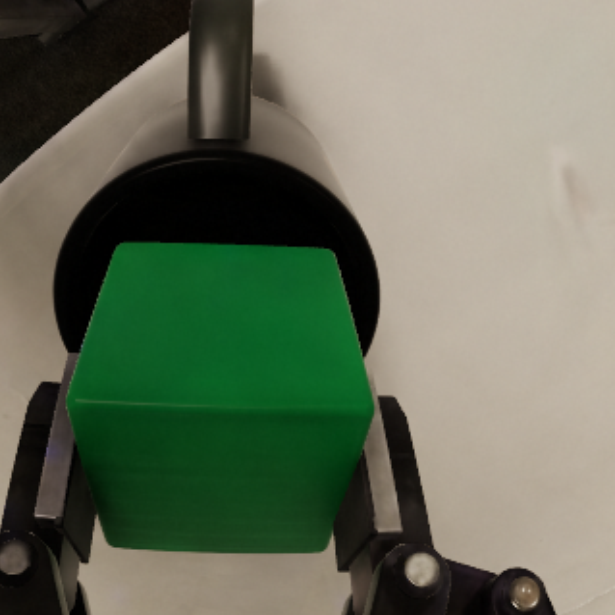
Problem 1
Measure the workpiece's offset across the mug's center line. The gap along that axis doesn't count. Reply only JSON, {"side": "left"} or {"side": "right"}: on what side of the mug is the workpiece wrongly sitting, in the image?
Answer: {"side": "right"}
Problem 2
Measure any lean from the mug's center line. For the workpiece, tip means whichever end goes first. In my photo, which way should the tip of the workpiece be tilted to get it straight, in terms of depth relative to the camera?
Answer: Away from the camera
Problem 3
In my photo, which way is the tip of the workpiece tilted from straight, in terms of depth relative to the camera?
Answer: Toward the camera
